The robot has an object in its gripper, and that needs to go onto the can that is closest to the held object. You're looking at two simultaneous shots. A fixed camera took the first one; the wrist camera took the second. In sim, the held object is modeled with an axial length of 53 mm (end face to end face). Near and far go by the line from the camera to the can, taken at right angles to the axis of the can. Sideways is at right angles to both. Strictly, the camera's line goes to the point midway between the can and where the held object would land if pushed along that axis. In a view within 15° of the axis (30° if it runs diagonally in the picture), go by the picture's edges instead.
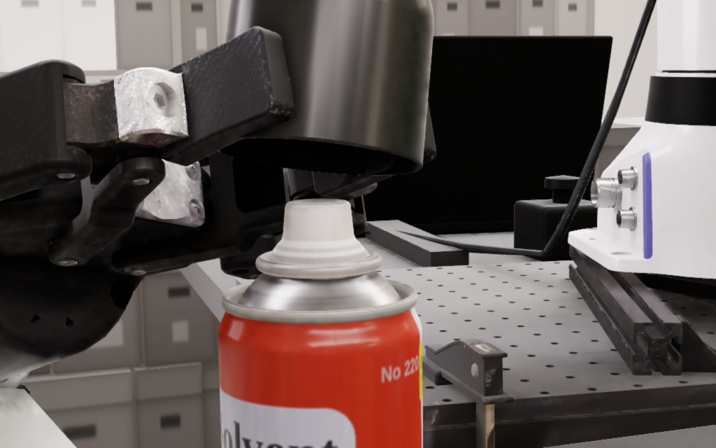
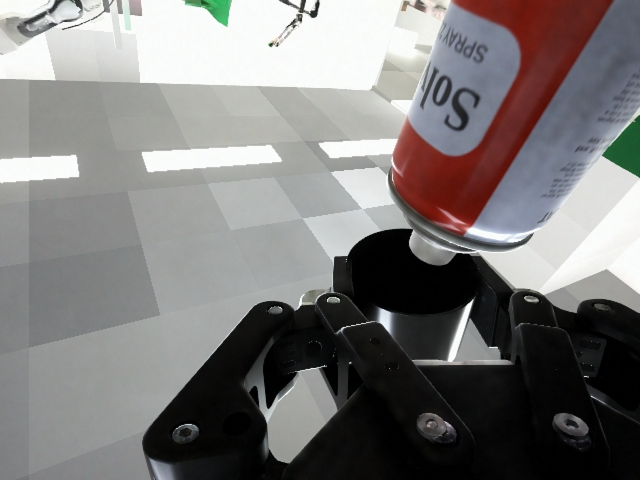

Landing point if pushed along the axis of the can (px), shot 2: (422, 245)
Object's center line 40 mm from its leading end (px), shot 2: (401, 330)
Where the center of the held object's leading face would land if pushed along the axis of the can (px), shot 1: (318, 203)
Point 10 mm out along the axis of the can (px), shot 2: (419, 268)
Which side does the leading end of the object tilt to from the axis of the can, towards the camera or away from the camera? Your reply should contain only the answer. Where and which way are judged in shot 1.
Towards
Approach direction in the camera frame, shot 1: [0.02, 0.99, 0.13]
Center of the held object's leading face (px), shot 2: (411, 266)
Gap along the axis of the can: 11.4 mm
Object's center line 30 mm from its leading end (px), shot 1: (329, 40)
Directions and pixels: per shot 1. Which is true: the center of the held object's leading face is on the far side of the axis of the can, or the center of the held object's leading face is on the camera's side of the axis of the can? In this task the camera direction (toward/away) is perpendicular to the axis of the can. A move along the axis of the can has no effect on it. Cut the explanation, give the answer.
Camera's side
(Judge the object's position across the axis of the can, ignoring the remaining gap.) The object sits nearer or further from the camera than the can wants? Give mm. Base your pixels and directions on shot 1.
Nearer, 3.4 mm.
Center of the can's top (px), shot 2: (429, 250)
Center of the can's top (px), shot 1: (318, 201)
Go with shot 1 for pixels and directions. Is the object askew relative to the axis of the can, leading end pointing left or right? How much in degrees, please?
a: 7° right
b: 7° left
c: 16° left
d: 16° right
b
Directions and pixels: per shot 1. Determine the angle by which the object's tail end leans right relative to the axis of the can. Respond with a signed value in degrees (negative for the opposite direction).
7
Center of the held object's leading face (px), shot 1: (317, 157)
